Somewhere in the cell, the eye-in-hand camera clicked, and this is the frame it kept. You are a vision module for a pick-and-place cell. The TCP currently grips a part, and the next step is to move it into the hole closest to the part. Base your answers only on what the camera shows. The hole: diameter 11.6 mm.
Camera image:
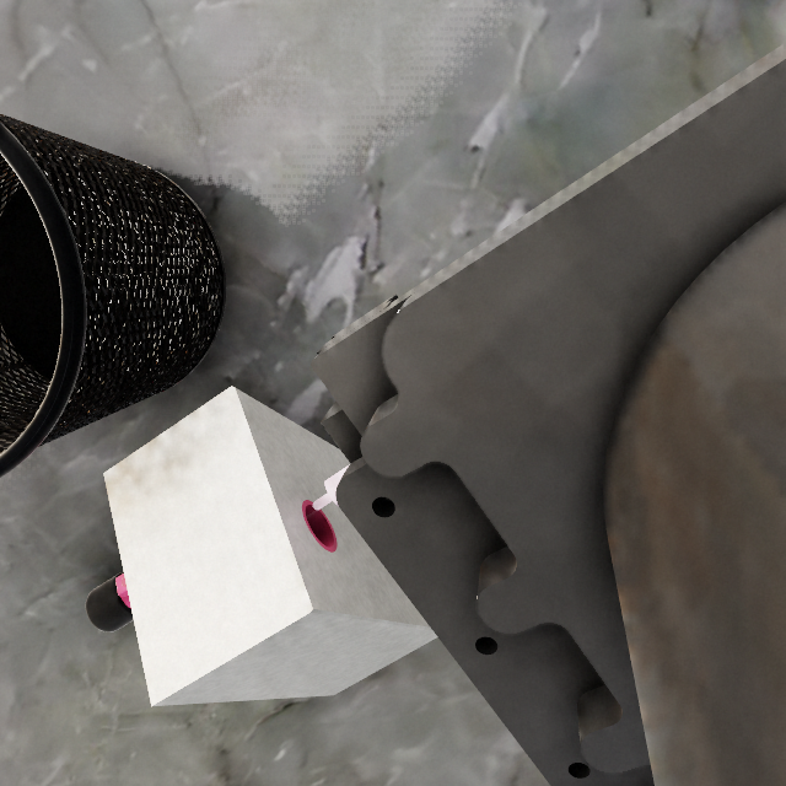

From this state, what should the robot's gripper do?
Tilt the part's rear end 3 degrees to the near side, pivoting on its leading end. Shift the part 4.5 mm toward the bottom of the picture. Then slide it straight in.
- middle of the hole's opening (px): [319, 525]
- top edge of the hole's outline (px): [307, 505]
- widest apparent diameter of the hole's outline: 48 px
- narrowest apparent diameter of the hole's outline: 18 px
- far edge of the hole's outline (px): [327, 520]
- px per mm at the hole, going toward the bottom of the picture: 4.2
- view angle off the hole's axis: 69 degrees
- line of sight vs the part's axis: 72 degrees
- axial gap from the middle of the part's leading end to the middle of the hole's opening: 1.2 mm
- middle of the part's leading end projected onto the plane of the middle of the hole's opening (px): [309, 510]
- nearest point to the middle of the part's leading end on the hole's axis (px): [323, 523]
